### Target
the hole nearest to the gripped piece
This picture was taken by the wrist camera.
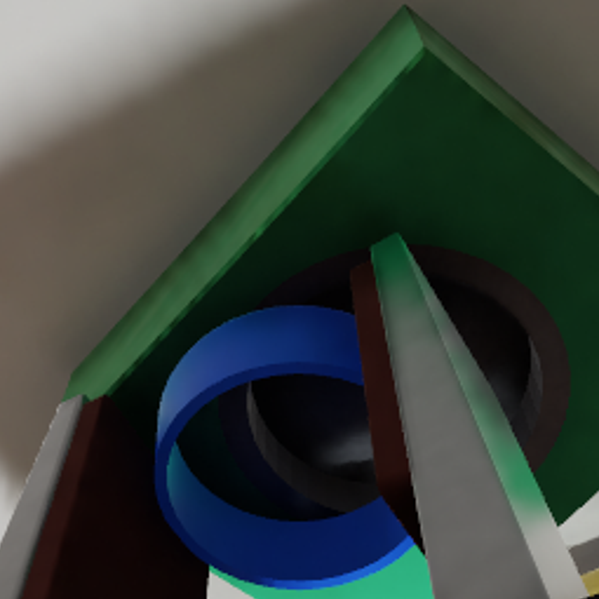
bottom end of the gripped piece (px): [298, 424]
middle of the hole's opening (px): [396, 403]
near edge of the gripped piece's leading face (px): [286, 303]
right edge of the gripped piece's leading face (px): [437, 413]
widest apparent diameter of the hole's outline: 296 px
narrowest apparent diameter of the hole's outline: 243 px
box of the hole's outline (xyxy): [246, 271, 542, 517]
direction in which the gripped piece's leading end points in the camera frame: [-0.03, -0.21, 0.98]

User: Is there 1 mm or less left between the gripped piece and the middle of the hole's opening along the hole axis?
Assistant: yes
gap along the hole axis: 1 mm
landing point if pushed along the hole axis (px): [298, 422]
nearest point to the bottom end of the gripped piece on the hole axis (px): [396, 405]

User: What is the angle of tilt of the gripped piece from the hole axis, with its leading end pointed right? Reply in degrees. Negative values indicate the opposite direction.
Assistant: 0

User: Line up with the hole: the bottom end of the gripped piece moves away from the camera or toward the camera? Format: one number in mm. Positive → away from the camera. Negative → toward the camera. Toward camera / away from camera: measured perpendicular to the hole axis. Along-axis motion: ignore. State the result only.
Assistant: -2

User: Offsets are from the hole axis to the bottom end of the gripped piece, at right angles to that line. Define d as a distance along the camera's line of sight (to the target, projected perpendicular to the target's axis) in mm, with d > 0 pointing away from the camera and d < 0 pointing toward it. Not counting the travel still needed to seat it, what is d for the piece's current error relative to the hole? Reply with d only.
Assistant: 2
